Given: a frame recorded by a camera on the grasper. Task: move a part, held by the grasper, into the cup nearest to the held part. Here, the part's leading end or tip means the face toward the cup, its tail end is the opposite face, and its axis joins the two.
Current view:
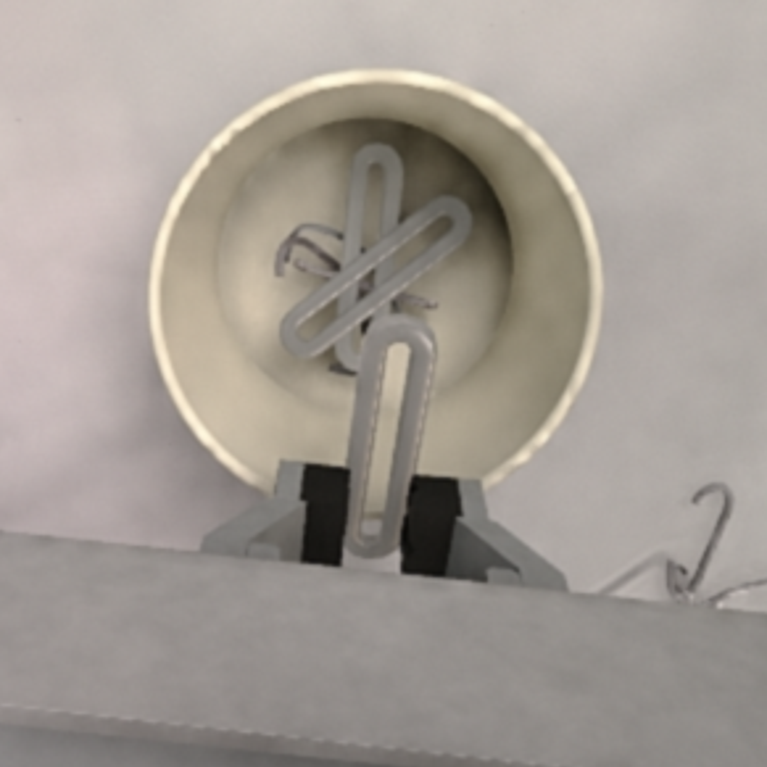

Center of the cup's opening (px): [372, 309]
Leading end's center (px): [384, 440]
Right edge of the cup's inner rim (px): [590, 310]
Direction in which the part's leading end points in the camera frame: [0.08, -0.59, 0.81]
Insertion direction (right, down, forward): [0.04, -0.27, 0.96]

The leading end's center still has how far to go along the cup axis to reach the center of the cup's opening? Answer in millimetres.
Can't tell exactly when looking along the axis: about 8 to 30 mm. A look from the side would settle it.
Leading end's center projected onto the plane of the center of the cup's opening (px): [380, 419]

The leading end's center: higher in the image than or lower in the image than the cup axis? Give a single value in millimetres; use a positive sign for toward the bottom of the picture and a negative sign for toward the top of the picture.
24.0

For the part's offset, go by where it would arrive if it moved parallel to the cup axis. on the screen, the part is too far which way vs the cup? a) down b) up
a

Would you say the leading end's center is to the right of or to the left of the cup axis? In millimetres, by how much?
Right, 2.3 mm

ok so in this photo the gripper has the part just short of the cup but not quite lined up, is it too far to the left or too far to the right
too far to the right

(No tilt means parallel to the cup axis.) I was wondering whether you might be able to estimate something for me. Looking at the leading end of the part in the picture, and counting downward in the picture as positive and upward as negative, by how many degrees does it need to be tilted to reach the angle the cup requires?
+20°
